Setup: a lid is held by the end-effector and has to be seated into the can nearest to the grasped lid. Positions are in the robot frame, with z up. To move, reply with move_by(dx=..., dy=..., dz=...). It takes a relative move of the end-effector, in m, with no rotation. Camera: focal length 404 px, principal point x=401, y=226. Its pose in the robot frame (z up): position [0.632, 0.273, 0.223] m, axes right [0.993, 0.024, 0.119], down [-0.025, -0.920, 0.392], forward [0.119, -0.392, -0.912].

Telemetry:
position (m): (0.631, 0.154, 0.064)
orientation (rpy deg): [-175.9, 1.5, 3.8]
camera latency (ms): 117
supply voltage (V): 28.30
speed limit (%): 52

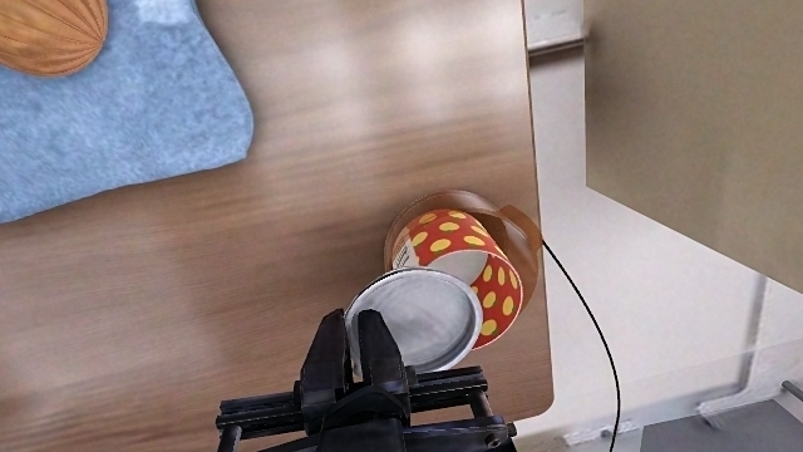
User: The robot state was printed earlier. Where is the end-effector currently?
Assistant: (0.631, 0.154, 0.064)
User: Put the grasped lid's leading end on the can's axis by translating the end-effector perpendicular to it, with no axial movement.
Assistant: move_by(dx=0.027, dy=0.002, dz=0.000)
